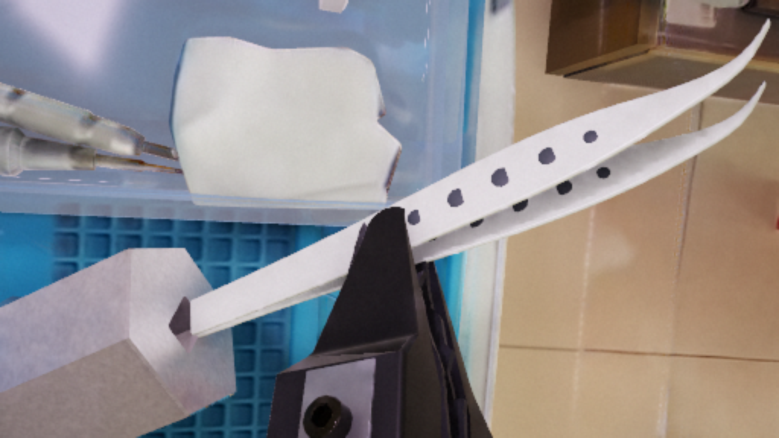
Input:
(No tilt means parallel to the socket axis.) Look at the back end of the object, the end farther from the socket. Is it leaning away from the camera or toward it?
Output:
Toward it
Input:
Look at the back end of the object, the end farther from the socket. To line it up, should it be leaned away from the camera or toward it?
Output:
Away
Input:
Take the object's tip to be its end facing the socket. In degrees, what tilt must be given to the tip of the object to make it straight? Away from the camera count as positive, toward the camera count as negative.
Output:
-4°
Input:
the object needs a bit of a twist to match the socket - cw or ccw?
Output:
cw
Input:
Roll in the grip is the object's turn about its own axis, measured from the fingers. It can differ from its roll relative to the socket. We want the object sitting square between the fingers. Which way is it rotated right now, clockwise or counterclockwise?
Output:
Right now it's rotated counterclockwise, by 12°.
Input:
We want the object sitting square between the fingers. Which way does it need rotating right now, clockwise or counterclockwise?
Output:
It needs rotating clockwise, by 12°.
